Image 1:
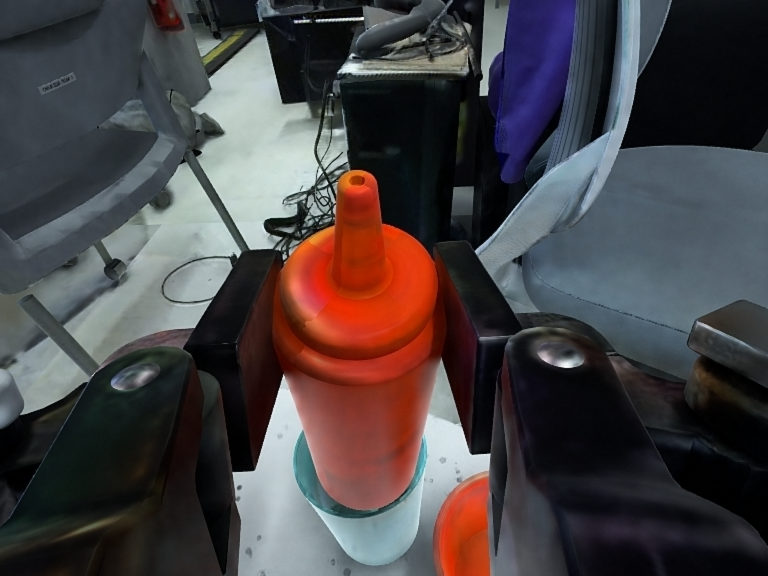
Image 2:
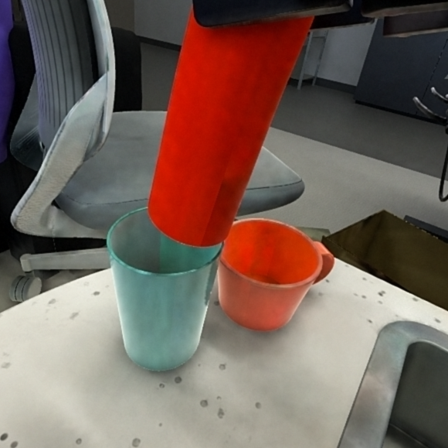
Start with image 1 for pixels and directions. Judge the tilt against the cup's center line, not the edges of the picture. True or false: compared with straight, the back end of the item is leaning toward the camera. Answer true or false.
true
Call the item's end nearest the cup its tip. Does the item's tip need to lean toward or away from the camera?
It needs to lean toward the camera.
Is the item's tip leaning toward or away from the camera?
It's leaning away from the camera.
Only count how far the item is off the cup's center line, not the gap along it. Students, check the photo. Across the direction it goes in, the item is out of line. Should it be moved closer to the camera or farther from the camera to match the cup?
Farther
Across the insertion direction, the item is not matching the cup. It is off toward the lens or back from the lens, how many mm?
Toward the lens, 8.1 mm.
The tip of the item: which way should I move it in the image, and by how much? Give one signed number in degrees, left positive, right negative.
-4°
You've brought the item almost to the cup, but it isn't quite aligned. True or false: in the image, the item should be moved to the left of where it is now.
True
